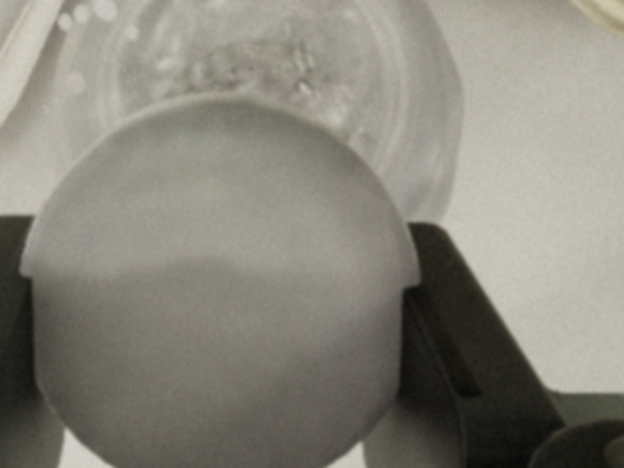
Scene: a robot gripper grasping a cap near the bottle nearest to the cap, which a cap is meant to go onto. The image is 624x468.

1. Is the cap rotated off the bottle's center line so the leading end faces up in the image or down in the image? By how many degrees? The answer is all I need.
0 deg
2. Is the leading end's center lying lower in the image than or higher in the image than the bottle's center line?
Lower
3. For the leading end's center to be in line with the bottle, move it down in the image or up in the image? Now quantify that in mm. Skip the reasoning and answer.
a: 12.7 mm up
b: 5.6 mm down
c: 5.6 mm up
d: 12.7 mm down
c
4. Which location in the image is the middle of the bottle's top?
(261, 163)
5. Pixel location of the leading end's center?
(220, 268)
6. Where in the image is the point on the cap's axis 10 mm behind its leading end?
(219, 299)
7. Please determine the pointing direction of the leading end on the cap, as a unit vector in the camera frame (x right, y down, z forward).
[0.00, -0.09, 1.00]
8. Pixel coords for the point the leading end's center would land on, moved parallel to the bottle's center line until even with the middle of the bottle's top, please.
(225, 216)
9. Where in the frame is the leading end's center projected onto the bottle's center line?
(266, 202)
